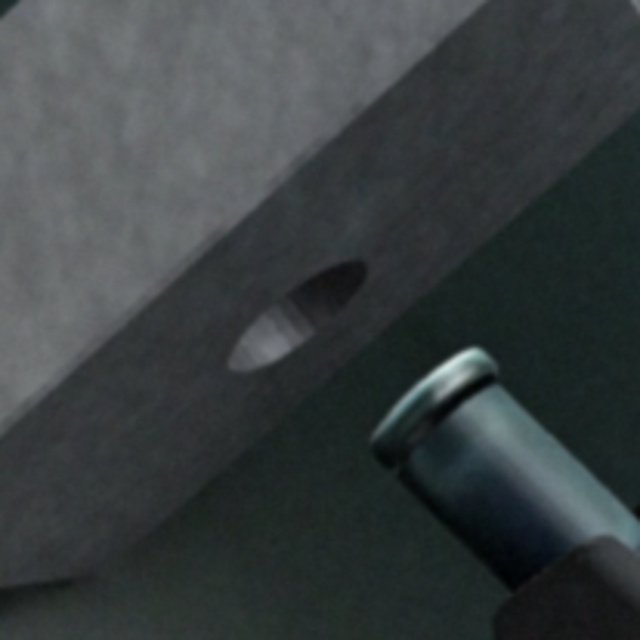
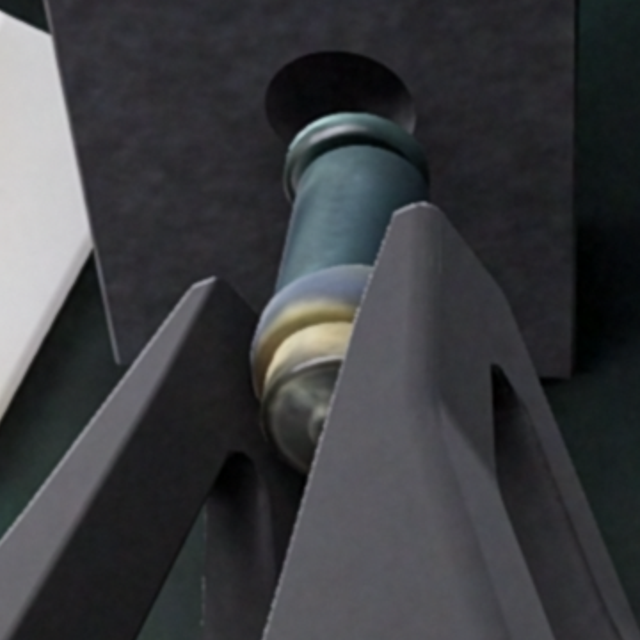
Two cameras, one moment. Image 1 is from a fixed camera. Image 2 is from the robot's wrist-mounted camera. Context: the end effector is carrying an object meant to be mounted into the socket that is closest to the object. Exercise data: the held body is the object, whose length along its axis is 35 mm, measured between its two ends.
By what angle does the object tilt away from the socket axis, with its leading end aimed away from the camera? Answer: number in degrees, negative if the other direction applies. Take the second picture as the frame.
5
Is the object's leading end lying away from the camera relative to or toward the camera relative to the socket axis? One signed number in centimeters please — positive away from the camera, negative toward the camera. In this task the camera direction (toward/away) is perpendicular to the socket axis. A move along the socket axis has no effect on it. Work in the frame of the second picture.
-0.4
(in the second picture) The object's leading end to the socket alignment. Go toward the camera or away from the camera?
Away
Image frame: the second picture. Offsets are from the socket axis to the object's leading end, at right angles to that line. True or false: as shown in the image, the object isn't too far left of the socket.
True
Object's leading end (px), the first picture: [424, 399]
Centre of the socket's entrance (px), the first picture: [299, 316]
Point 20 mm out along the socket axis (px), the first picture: [429, 482]
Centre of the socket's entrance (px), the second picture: [340, 110]
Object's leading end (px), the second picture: [358, 168]
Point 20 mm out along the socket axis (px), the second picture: [322, 246]
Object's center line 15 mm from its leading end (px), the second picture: [346, 272]
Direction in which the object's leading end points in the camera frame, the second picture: [0.10, -0.48, 0.87]
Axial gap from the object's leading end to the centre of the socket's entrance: 1.3 cm
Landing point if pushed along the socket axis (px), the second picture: [367, 82]
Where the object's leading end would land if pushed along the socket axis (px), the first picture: [340, 293]
